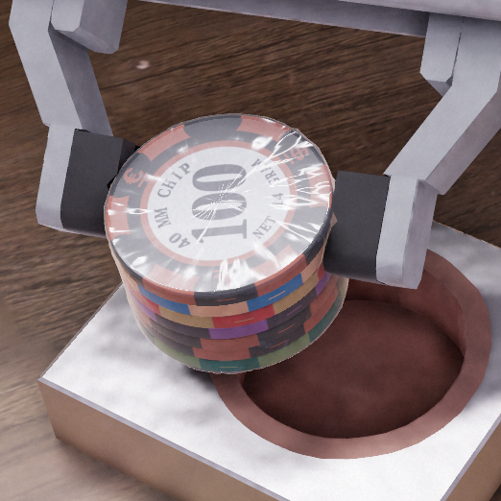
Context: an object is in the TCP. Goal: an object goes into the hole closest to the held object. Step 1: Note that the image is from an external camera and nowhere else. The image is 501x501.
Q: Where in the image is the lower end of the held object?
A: [239, 283]
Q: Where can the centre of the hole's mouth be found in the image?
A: [349, 341]
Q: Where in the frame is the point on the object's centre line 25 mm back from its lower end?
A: [218, 199]
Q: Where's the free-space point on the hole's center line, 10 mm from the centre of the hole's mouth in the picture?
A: [344, 307]
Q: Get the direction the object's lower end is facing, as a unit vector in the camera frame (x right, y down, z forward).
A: [0.14, 0.58, 0.80]
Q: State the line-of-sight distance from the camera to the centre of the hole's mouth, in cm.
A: 36.3 cm
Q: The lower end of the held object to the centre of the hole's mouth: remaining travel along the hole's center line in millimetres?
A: 9 mm
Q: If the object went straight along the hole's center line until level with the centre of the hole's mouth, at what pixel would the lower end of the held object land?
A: [245, 312]
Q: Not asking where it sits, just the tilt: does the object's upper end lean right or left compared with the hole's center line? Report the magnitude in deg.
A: Left, 2.2 degrees
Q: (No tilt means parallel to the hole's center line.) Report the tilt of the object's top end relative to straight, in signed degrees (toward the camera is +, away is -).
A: +3.4°
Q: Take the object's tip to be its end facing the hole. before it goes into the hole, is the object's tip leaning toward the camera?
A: no
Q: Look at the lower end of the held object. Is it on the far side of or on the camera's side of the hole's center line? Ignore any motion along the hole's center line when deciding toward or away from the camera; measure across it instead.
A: Far side
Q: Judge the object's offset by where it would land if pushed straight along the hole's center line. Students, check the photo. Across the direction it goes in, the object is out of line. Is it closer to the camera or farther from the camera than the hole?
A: Farther
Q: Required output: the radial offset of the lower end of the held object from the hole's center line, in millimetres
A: 21 mm
